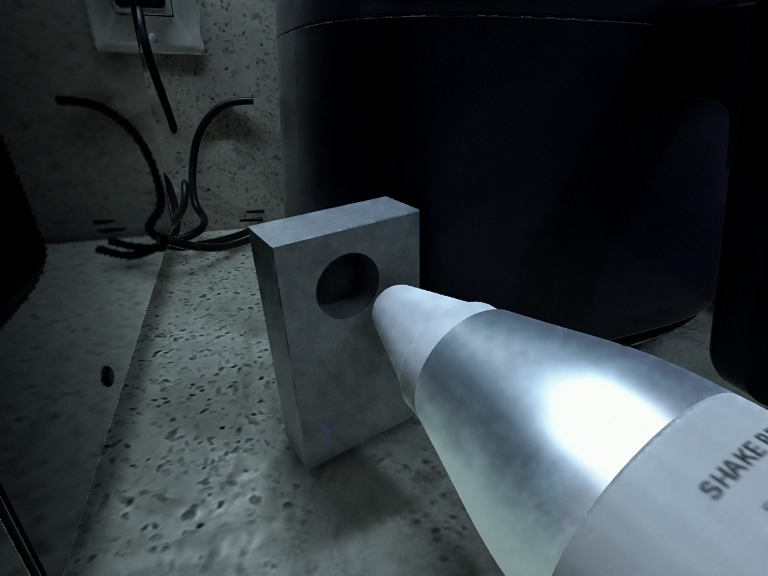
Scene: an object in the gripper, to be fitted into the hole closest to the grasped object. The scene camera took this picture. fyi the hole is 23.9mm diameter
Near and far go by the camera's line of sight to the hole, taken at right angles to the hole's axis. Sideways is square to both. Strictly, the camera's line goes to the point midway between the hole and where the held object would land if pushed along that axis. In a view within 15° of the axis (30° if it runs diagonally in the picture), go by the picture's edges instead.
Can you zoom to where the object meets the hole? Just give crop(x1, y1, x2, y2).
crop(210, 140, 610, 540)
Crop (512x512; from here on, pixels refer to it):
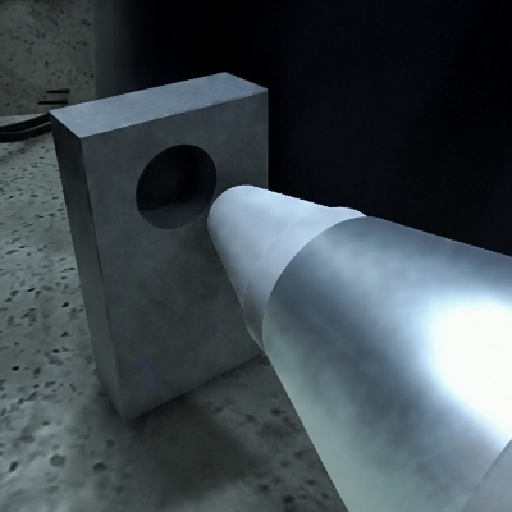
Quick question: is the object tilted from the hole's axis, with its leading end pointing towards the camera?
no
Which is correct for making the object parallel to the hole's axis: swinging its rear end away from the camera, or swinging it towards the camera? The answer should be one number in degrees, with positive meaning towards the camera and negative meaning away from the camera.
-3
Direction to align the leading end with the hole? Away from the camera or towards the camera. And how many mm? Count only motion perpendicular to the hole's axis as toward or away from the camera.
15.5 mm towards
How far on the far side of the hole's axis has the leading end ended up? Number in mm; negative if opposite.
15.5
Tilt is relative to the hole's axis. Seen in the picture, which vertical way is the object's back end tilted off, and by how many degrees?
Down, 2°
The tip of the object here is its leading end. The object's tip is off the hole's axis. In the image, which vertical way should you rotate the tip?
Down
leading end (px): (232, 212)
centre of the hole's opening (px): (177, 187)
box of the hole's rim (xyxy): [135, 144, 216, 229]
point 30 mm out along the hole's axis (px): (244, 238)
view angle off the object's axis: 40°
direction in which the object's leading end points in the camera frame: [-0.48, -0.38, 0.79]
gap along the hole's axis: 5.8 mm
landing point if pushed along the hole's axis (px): (221, 204)
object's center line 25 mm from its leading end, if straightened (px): (291, 255)
